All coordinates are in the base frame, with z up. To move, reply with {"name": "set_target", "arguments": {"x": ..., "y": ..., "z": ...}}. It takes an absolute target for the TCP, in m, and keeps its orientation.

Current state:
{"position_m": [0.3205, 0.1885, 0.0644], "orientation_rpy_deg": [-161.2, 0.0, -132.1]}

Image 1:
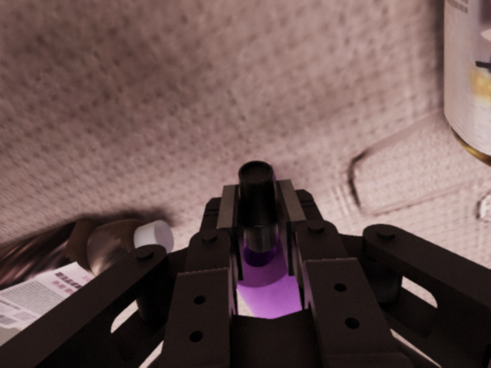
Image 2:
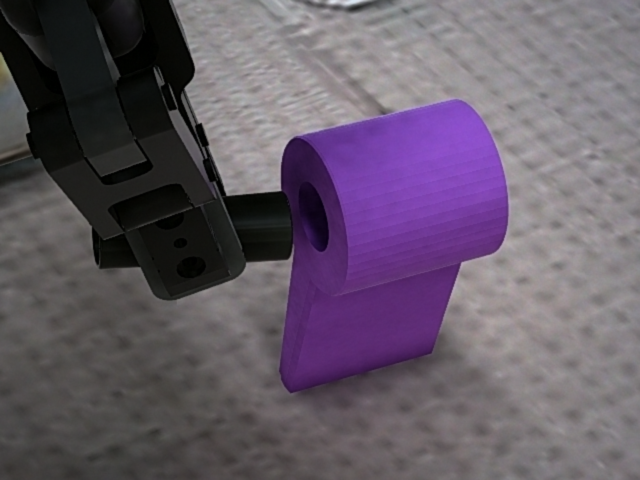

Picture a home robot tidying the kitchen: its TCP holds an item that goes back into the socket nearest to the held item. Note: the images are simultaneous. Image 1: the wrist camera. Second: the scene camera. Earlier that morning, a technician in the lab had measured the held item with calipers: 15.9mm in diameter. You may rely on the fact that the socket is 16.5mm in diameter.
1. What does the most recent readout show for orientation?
[-161.2, 0.0, -132.1]
